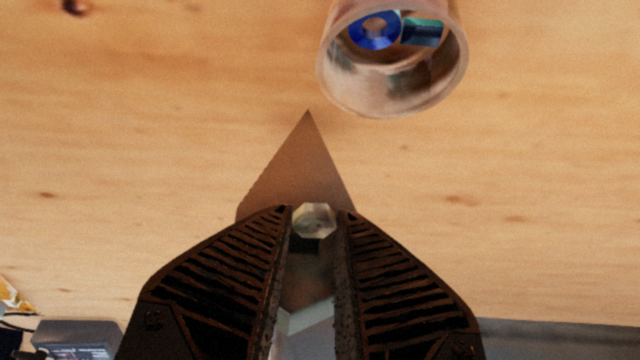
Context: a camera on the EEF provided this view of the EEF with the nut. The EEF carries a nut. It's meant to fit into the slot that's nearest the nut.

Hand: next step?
Tilt the nut's back end 2 degrees closer to the camera, pivoting on its leading end. Turn it 5 degrees clockwise, as seen from its back end. Shift the nut 4.5 mm left and 1.8 mm closer to the camera. Then guide it straight in.
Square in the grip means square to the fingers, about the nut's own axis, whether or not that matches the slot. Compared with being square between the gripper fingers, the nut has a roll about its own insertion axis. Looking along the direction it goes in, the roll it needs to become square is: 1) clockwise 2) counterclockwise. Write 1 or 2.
1
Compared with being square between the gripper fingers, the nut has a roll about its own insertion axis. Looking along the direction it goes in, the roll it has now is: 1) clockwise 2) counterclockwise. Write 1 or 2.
2
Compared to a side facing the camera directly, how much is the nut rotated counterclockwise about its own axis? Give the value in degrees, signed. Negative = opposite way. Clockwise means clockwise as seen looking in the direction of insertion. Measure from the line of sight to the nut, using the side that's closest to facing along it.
9
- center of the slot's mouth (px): (296, 243)
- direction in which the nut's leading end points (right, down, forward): [-0.10, 0.61, 0.78]
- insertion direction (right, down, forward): [-0.09, 0.58, 0.81]
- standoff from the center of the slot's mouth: 5.6 mm
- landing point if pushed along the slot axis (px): (311, 240)
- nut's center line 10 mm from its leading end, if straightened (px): (315, 213)
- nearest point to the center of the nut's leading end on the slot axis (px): (297, 234)
